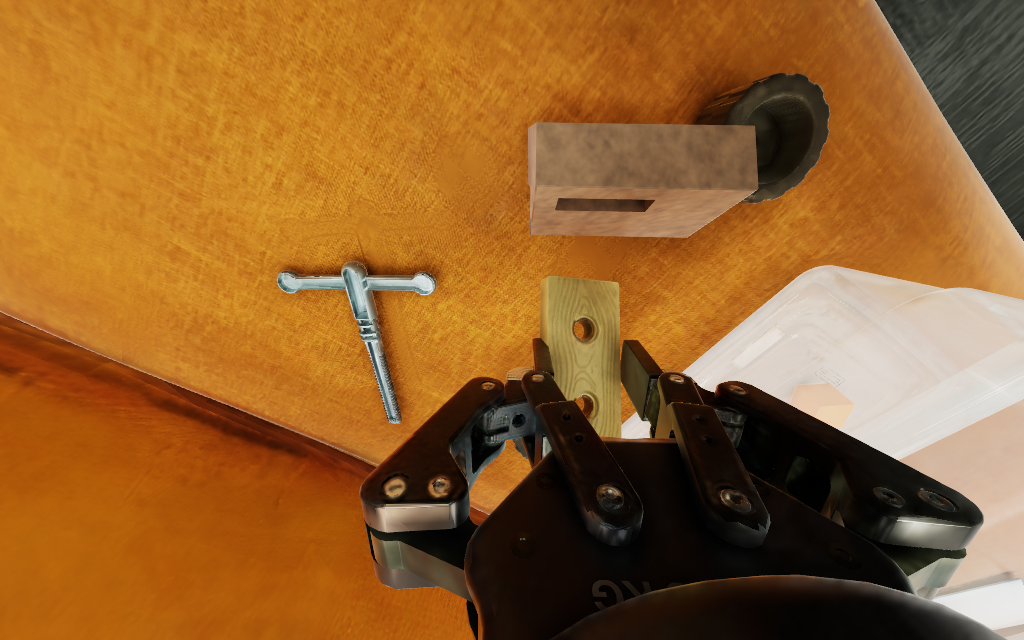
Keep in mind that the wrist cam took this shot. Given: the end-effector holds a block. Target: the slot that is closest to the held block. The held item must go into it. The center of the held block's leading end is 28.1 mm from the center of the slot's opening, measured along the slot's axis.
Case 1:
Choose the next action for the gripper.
Roll the block 17° anticlockwise, as seen from its tail end. Move the block 11 mm to the right and 24 mm nearer to the camera. Then push it straight in.
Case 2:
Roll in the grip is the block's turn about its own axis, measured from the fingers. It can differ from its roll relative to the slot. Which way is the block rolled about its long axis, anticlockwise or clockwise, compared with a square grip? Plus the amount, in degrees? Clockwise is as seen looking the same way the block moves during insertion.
18° clockwise
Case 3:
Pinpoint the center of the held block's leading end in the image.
(579, 280)
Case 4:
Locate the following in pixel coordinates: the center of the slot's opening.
(603, 205)
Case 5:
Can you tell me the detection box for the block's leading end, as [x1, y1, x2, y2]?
[540, 274, 619, 286]
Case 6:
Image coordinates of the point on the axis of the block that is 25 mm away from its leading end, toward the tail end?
(580, 330)
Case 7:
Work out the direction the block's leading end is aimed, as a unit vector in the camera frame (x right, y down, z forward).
[0.02, -0.99, 0.12]
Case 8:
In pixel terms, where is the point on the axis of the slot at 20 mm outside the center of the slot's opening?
(603, 249)
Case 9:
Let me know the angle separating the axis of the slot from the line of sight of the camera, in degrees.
66
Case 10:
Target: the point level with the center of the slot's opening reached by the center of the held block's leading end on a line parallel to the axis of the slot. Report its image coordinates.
(580, 227)
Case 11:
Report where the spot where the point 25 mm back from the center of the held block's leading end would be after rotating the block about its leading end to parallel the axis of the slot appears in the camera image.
(579, 330)
